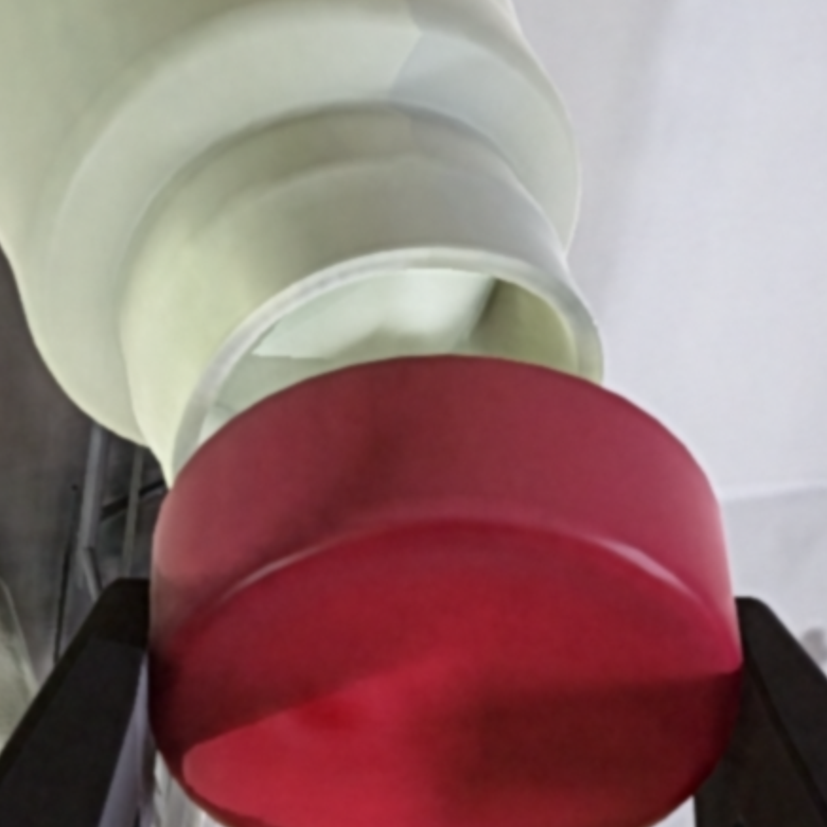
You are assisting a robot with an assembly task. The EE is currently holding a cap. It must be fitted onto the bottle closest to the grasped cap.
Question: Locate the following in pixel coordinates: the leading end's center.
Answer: (439, 560)
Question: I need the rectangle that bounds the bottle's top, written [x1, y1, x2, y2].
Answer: [170, 246, 607, 591]
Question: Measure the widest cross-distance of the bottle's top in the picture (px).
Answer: 459 px
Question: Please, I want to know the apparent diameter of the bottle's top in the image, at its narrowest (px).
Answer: 321 px
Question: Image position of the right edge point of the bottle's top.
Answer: (601, 337)
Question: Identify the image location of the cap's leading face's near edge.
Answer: (355, 361)
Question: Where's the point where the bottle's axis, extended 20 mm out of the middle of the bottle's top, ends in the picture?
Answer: (481, 629)
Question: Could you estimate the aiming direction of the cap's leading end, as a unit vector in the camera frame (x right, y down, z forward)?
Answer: [-0.02, -0.66, 0.75]
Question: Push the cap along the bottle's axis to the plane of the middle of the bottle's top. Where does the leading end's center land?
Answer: (381, 429)
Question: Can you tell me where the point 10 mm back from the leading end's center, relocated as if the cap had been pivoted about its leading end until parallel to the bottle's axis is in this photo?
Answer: (486, 669)
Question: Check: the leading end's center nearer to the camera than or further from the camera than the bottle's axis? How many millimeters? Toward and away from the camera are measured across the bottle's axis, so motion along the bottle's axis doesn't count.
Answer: Nearer, 0.5 mm
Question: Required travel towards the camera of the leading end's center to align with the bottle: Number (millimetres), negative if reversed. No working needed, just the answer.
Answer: -0.5
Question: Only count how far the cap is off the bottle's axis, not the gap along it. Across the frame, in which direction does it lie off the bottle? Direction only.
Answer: left
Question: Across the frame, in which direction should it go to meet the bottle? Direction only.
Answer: right
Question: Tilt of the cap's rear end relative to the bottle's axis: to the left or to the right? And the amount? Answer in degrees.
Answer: Left, 16.1°
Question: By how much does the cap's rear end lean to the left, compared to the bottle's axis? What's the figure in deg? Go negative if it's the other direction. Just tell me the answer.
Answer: 16.1
